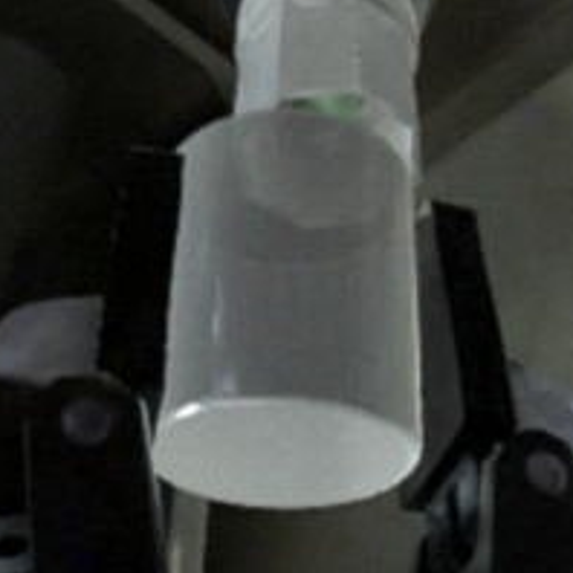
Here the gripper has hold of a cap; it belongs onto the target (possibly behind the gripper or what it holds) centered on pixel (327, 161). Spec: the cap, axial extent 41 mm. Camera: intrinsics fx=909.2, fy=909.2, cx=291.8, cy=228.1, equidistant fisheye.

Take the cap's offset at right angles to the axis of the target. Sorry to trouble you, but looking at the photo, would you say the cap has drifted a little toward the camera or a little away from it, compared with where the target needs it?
toward
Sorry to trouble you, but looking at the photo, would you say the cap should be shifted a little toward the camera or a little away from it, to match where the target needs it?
away
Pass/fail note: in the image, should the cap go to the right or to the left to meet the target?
To the right
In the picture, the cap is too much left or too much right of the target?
Too much left
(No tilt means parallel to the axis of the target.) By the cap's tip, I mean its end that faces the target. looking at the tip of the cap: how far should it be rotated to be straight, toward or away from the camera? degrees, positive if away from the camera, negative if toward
+7°
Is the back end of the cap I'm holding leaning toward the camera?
No.
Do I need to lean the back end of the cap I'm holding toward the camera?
Yes.
